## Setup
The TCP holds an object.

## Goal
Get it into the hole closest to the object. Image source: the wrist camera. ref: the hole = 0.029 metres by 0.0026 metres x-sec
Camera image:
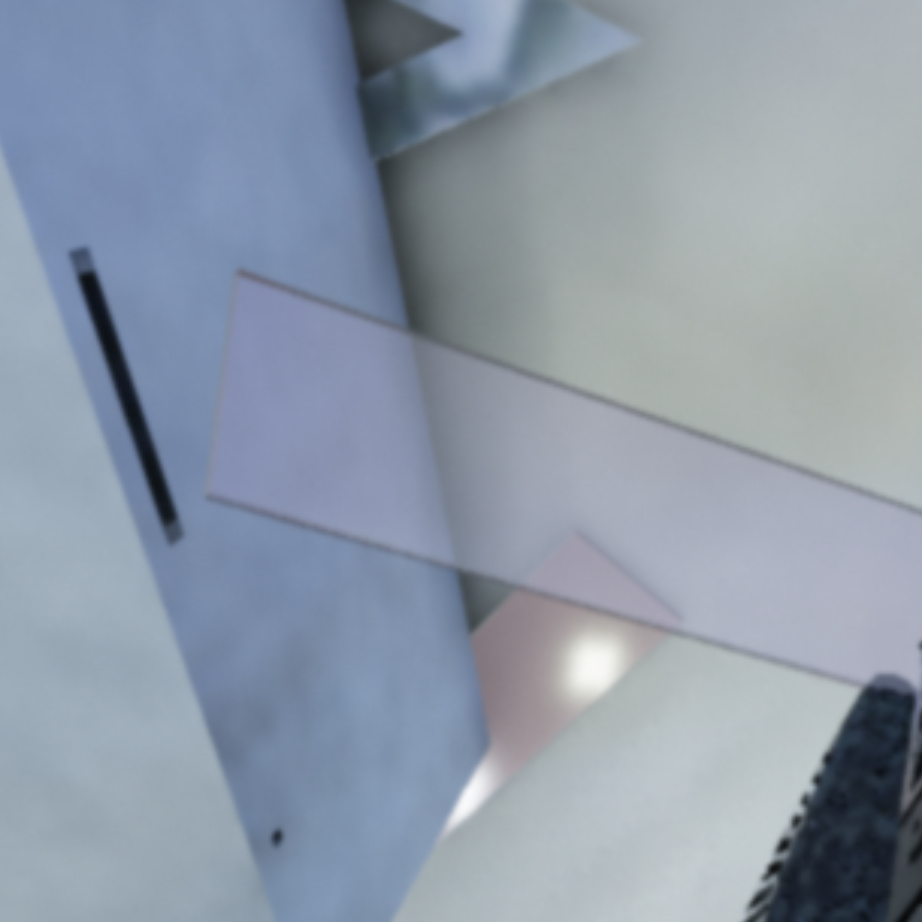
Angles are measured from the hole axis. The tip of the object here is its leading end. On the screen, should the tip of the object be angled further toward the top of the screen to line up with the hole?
No

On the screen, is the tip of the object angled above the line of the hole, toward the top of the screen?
Yes

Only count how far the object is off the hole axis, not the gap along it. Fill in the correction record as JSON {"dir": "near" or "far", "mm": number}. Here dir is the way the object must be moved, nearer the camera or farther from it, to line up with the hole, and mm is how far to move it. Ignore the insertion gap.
{"dir": "far", "mm": 1.4}

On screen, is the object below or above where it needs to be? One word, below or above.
above

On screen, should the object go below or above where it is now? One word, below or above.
below

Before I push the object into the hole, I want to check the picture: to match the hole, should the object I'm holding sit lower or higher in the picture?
lower

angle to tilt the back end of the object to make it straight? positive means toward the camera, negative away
+16.7°

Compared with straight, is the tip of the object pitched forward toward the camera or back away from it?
The tip is pitched forward toward the camera.
